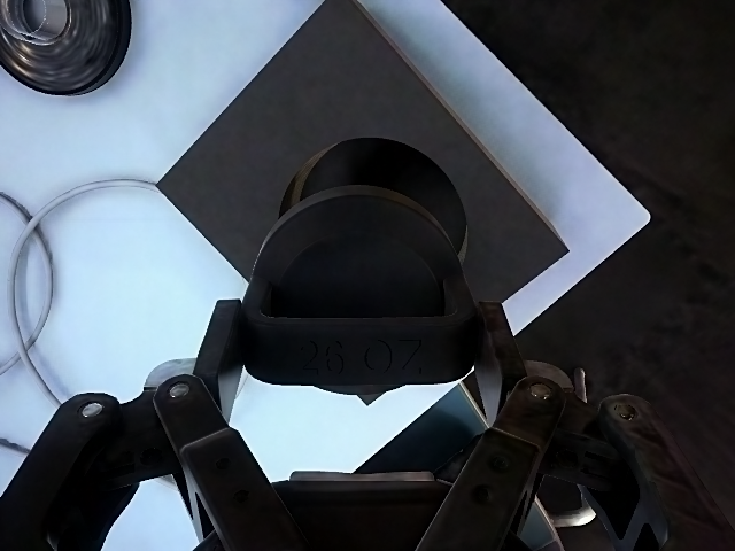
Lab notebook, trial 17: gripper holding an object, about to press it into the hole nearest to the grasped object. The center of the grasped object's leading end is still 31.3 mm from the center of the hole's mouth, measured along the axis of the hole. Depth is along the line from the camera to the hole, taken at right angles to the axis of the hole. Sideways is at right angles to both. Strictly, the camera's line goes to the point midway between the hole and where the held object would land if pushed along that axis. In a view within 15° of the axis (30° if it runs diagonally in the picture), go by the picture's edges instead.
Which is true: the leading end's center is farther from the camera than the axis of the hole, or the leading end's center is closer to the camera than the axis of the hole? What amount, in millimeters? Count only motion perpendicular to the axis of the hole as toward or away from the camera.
Farther, 10.3 mm
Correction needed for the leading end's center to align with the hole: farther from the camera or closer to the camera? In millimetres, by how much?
Closer, 10.3 mm
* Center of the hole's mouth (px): (370, 235)
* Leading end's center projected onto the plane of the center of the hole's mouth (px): (370, 262)
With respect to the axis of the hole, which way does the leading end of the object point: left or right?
Left
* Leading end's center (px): (357, 285)
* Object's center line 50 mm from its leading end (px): (359, 347)
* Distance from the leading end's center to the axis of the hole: 11.8 mm
